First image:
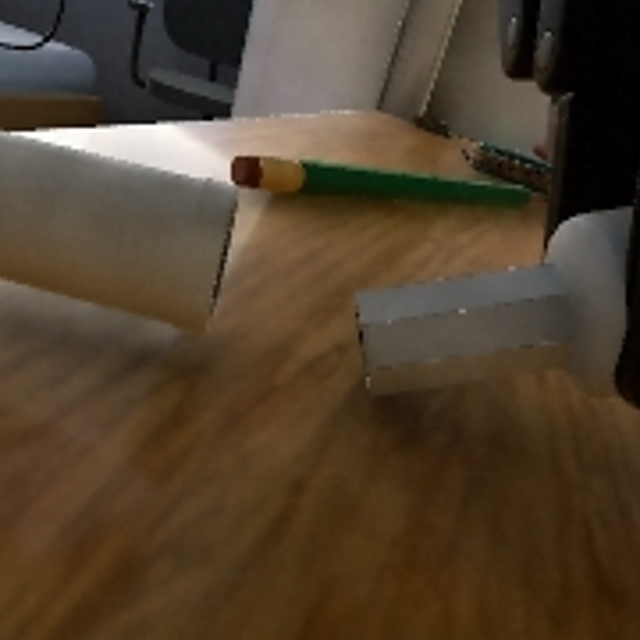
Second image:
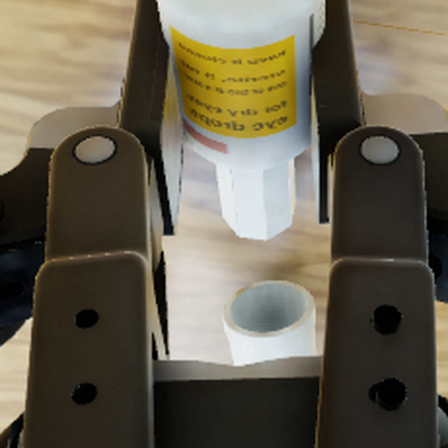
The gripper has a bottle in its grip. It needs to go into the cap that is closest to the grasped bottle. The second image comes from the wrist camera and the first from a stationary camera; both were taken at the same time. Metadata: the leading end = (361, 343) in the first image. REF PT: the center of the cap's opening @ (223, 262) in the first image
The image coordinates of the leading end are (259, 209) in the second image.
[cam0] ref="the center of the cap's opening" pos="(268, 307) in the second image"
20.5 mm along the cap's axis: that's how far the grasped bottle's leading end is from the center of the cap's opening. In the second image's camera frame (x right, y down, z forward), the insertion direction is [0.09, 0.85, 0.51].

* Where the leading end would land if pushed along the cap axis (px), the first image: (213, 307)
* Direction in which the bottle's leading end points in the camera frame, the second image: [0.00, 0.58, 0.82]
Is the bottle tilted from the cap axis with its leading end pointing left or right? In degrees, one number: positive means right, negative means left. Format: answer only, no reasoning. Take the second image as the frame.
-1.7
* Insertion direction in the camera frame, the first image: [-0.96, -0.22, -0.18]
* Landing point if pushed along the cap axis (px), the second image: (270, 290)
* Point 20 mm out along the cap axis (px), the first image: (370, 300)
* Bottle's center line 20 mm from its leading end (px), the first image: (506, 321)
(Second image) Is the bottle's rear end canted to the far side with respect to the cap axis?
No
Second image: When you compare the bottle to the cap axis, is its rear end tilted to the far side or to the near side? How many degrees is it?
24.1° to the near side
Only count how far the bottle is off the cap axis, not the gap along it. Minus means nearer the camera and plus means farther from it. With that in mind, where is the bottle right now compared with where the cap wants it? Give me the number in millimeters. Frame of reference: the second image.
+6 mm
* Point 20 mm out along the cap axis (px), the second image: (257, 227)
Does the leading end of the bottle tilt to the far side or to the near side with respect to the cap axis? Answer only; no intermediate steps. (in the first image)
Far side
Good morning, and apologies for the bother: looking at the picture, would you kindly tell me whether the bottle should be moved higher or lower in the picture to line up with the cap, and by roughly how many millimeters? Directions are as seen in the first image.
Higher, by 6 mm
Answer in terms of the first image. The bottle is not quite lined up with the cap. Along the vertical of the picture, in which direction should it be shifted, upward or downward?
Upward
